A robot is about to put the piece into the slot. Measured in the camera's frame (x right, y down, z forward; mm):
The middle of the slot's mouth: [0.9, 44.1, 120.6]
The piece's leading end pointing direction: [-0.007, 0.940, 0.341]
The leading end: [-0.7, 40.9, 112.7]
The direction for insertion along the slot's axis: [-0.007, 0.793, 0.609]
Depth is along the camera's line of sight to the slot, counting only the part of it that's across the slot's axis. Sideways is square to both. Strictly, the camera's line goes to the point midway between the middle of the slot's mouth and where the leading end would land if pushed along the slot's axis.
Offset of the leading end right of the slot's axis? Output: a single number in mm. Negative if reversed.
-2
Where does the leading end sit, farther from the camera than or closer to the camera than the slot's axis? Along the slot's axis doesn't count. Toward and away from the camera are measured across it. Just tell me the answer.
closer
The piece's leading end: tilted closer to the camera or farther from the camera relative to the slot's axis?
closer
